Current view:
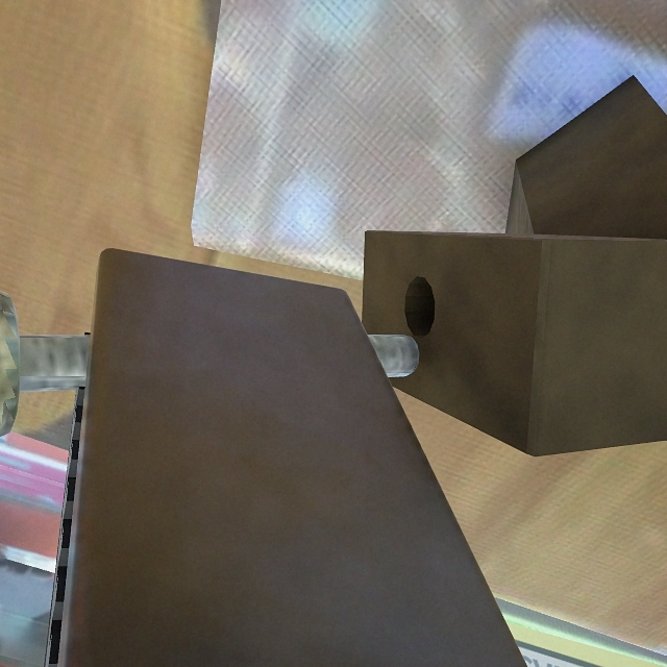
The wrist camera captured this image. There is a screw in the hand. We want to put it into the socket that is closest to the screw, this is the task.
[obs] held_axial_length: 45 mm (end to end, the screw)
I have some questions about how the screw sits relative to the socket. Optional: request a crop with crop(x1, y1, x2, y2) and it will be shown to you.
crop(280, 210, 520, 450)
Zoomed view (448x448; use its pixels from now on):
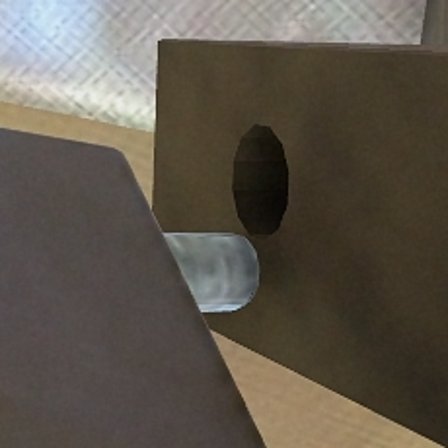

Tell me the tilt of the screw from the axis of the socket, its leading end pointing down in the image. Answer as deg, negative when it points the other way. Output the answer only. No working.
2

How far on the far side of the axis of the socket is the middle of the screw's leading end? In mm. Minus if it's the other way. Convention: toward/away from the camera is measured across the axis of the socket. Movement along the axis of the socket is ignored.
0

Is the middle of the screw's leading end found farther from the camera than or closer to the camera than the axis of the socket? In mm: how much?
0 mm

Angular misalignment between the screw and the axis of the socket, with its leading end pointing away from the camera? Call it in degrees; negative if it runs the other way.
10

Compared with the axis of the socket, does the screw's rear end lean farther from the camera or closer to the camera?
closer
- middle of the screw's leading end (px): x=239, y=271
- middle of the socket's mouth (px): x=259, y=182
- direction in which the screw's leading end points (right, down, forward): [0.85, 0.00, 0.53]
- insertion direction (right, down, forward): [0.93, -0.04, 0.37]
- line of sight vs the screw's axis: 52°
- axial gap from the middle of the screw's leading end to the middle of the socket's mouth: 2 mm
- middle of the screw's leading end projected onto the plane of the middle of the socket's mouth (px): x=265, y=270
